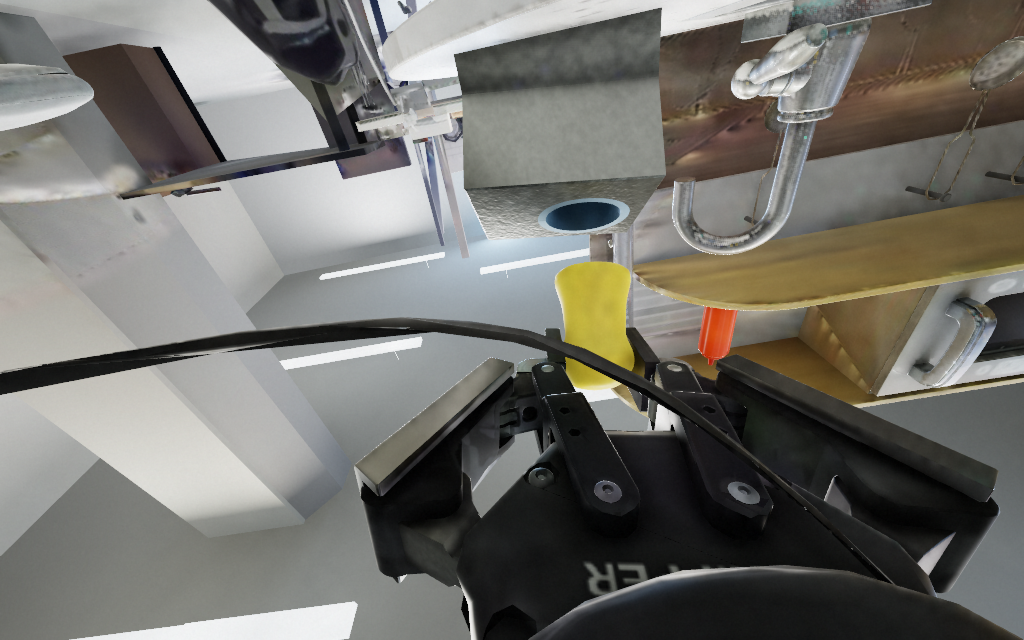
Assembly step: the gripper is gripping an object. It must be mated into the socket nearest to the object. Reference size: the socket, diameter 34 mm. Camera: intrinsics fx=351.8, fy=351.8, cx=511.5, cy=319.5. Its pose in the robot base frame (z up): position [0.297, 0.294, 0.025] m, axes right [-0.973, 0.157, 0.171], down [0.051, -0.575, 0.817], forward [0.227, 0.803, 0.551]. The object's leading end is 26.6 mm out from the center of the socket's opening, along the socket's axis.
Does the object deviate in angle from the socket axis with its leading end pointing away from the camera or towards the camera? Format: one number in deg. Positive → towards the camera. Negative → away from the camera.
-7
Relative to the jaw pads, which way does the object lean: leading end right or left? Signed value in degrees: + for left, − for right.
0
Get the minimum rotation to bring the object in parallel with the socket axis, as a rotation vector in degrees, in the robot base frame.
[-7, 0, 0]
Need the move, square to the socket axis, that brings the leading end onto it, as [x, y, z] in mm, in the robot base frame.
[2.7, -0.2, -0.2]
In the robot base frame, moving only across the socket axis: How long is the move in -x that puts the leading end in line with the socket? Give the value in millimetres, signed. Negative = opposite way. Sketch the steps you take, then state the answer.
Move right ≈ -2.7 mm, along [-1.00, 0.01, 0.01]
Move away from the camera ≈ -0.3 mm, along [0.01, 0.76, 0.65]
x: -2.7 × -1.0 + -0.3 × 0.01 = 2.7 mm
Final answer: -2.7
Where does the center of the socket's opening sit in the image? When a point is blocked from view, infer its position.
[582, 217]
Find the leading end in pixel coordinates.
[591, 273]
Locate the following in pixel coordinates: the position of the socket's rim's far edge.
[583, 230]
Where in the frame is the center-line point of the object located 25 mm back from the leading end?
[593, 327]
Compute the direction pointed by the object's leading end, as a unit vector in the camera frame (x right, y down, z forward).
[0.00, -0.98, 0.21]
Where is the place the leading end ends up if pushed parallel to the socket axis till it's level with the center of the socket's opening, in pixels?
[588, 217]
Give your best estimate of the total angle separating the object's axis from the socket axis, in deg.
7
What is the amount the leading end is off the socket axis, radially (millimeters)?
2.7
